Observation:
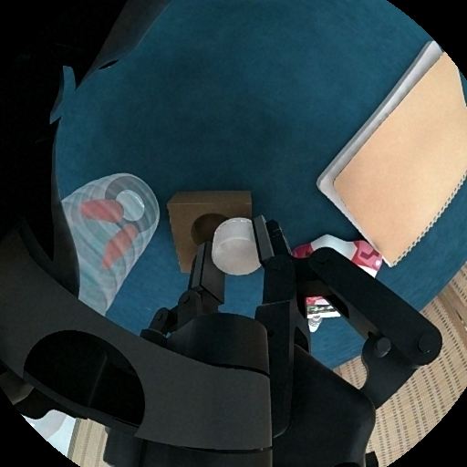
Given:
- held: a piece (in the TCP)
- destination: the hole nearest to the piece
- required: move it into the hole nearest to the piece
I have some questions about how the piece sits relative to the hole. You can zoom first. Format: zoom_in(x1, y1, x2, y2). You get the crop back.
zoom_in(170, 150, 350, 330)
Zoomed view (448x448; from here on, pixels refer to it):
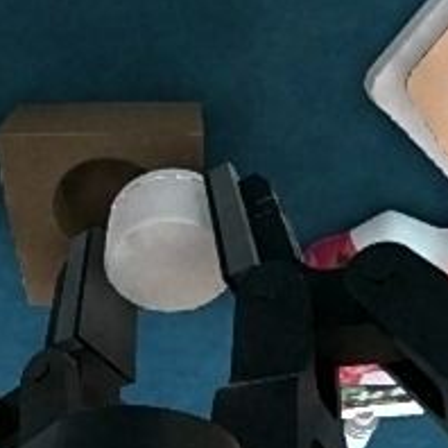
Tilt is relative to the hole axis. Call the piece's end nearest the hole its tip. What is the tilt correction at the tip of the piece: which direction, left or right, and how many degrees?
Right, 4°
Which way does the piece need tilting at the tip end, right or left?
Right
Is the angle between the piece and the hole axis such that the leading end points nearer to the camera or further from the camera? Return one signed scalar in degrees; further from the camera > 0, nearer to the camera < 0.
-5
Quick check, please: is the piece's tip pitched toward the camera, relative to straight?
Yes
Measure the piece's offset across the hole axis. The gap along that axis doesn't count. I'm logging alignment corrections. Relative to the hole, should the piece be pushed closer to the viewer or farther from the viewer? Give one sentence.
It should be pushed farther from the viewer.
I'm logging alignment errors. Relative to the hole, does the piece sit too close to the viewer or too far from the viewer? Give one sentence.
It sits too close to the viewer.
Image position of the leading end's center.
[169, 218]
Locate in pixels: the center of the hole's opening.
[109, 210]
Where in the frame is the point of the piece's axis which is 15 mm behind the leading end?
[171, 256]
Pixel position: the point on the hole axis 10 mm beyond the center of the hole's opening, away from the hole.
[105, 230]
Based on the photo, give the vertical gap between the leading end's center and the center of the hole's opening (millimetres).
6
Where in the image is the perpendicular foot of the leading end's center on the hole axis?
[107, 221]
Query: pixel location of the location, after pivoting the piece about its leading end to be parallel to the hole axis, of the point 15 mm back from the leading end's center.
[168, 252]
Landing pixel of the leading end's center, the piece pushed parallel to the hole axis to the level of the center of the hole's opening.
[170, 207]
